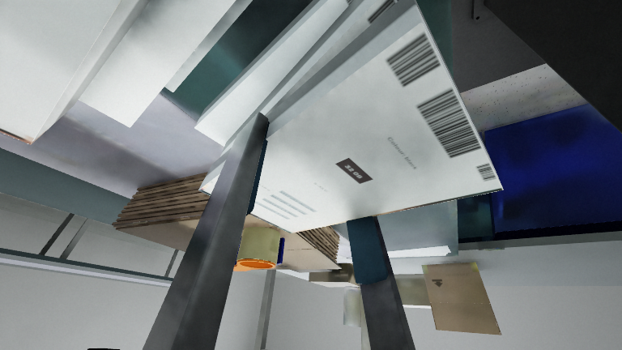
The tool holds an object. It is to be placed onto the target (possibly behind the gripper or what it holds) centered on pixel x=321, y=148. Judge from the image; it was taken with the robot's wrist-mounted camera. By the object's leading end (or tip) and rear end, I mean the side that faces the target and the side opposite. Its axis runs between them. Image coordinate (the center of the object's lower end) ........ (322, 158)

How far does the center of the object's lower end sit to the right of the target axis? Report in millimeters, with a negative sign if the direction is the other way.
1
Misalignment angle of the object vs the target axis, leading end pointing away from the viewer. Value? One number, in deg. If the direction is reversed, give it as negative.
1
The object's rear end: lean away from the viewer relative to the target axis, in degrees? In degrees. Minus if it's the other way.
-1
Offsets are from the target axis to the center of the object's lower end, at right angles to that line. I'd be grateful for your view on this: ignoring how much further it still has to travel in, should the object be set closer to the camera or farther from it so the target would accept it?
farther
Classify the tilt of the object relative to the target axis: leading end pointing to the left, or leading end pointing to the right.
right
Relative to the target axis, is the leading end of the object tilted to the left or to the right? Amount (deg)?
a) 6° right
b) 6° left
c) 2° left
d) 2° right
a
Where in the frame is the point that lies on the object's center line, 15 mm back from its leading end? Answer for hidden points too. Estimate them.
(319, 177)
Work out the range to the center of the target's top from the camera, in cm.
14.7 cm
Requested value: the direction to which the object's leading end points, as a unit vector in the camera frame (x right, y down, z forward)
[0.16, -0.81, 0.56]
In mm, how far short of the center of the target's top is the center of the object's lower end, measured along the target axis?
13 mm
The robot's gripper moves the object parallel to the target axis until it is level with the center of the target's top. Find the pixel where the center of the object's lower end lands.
(323, 143)
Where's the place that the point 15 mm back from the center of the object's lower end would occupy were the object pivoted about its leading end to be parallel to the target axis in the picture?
(321, 177)
